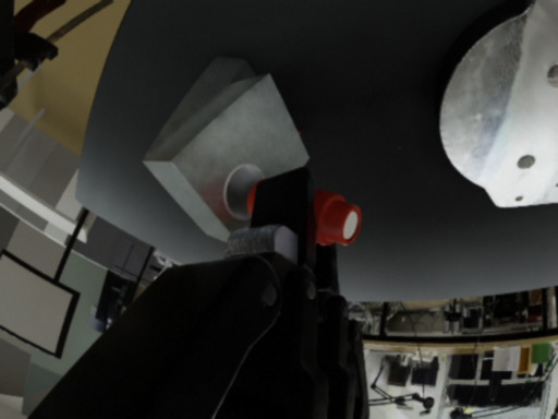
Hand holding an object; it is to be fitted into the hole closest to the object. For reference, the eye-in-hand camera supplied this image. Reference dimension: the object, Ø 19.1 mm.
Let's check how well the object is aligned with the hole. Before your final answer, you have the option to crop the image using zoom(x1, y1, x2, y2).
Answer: zoom(160, 40, 400, 280)
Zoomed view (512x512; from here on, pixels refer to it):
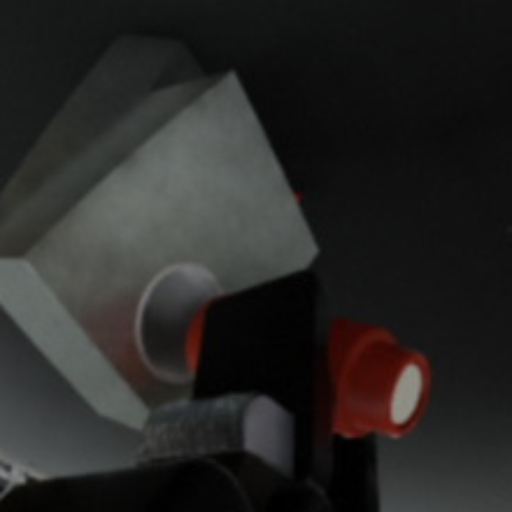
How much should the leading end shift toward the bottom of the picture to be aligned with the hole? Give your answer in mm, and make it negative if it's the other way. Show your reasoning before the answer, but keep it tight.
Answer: Leading end at [220, 340], hole at [184, 323]
Gap along the axis ≈ 8.6 mm
Pushed straight in, it lands at [192, 334]
Its miss has a component of 9.7 px toward the bottom of the picture
Scale that way ≈ 4.71 px/mm
Offset = 9.7 / 4.71 = 2.1 mm
Final answer: -2.1
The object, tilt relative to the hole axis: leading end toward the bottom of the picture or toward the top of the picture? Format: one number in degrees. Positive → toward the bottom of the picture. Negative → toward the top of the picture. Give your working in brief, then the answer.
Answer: Leading end at [220, 340]
30 mm back along its center line: [339, 374]
If it were straight, that would be at [345, 364]
The difference has a component of 11.5 px toward the bottom of the picture
At about 5.88 px/mm, that's 11.5 / 5.88 = 2.0 mm
Its back end leans asin(2.0 / 30) = 4° that way, so its leading end points toward the top of the picture
Final answer: -4
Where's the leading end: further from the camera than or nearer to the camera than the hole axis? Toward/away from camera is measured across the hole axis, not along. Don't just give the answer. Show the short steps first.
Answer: Leading end at [220, 340], hole at [184, 323]
Gap along the axis ≈ 8.6 mm
Pushed straight in, it lands at [192, 334]
Its miss has a component of 9.8 px further from the camera
Scale that way ≈ 3.45 px/mm
Offset = 9.8 / 3.45 = 2.8 mm
Final answer: Further
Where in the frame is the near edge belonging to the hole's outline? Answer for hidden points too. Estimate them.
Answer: [141, 315]
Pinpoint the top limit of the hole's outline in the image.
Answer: [194, 269]
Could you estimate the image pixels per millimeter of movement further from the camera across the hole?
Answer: 3.5
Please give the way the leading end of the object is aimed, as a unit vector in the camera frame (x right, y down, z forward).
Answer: [-0.71, -0.22, 0.67]
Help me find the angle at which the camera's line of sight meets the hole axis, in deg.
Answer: 42
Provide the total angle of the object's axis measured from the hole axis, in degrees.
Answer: 4
